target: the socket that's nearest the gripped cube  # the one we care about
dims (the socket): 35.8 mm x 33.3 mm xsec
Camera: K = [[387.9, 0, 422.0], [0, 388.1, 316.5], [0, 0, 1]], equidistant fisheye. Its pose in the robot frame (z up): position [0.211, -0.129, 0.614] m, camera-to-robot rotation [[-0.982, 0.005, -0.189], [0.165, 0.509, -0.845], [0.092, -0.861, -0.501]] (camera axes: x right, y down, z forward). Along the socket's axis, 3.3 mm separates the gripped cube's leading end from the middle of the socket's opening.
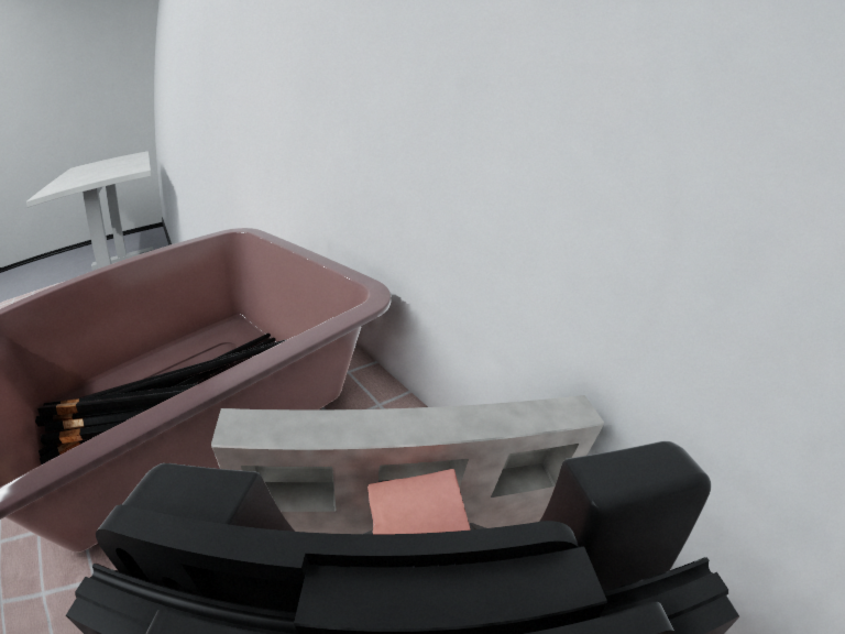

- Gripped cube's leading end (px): (414, 493)
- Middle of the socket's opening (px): (420, 486)
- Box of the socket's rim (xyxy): [376, 458, 469, 509]
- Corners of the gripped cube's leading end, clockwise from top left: (367, 483), (454, 467), (455, 501), (380, 515)
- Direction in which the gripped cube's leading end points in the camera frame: [-0.17, -0.58, 0.80]
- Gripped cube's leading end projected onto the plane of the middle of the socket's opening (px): (413, 487)
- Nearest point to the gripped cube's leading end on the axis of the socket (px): (421, 492)

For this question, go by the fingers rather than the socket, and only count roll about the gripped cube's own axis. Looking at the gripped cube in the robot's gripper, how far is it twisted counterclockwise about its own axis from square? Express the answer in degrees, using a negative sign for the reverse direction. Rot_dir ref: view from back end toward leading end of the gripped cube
3

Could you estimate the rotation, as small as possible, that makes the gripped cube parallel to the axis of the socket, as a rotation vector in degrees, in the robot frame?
[5, 0, 0]

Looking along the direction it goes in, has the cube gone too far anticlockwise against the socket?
Yes

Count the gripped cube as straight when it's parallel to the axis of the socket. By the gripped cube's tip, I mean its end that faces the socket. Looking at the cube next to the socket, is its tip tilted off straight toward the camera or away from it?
Its tip is tilted off toward the camera.

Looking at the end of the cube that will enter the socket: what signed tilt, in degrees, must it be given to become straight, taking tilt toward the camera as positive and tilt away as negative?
-5°

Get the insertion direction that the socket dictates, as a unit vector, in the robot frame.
[0.02, -1.00, 0.00]

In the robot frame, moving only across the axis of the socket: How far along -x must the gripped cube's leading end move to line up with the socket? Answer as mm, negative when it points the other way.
3.0
